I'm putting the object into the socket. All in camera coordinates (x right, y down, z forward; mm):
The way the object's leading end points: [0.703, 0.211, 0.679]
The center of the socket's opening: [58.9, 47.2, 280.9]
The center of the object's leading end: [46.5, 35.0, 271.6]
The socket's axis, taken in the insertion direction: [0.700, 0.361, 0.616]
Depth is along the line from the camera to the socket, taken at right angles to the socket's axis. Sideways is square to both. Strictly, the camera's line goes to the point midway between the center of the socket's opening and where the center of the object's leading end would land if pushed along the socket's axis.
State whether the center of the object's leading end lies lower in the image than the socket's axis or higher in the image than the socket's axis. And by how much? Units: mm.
higher, 5.3 mm
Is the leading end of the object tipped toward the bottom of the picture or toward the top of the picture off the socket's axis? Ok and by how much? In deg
up, 8 deg
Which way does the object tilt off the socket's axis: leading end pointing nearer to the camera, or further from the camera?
further
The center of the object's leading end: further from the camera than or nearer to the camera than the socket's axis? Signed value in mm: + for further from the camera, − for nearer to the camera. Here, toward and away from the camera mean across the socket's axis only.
2.5
